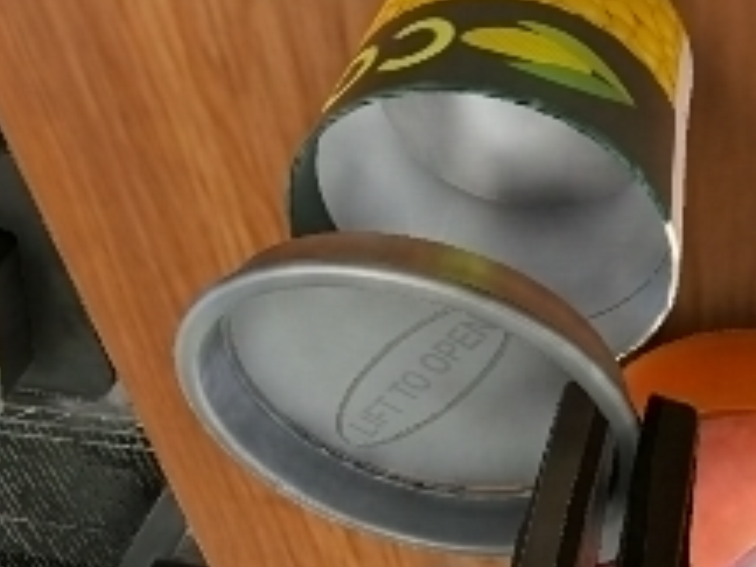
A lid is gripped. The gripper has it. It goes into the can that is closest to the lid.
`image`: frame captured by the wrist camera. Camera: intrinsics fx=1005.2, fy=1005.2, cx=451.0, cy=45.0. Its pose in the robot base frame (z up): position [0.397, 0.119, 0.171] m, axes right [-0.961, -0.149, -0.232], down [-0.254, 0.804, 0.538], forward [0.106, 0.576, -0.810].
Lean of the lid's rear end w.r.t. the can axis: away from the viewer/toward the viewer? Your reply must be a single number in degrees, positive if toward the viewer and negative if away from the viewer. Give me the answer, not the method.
-5.7
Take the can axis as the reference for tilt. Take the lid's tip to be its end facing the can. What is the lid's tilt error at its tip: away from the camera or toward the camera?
The tip is off by 5.7° toward the camera.
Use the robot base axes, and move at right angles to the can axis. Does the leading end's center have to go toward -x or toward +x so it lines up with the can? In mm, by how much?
-x, 2.5 mm
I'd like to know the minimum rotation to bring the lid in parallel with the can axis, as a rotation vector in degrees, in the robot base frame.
[6, 1, 0]
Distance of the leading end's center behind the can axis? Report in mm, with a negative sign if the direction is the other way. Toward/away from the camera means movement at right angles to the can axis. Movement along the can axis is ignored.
+1.1
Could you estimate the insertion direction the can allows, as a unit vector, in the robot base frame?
[0.00, 0.00, -1.00]
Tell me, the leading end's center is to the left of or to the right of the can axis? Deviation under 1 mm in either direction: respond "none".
Left
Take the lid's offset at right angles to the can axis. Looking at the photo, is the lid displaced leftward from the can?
Yes
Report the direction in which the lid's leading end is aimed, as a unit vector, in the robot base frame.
[0.01, -0.10, -0.99]
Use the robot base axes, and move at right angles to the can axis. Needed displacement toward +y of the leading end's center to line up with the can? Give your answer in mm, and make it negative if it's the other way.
-1.0
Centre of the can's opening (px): (473, 248)
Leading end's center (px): (418, 370)
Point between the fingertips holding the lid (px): (629, 430)
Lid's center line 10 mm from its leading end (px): (399, 434)
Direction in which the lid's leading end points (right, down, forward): [0.23, -0.62, 0.75]
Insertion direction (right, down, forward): [0.23, -0.54, 0.81]
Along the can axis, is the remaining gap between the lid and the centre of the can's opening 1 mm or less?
No
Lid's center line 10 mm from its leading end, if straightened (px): (399, 429)
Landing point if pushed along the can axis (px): (457, 248)
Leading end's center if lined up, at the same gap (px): (436, 371)
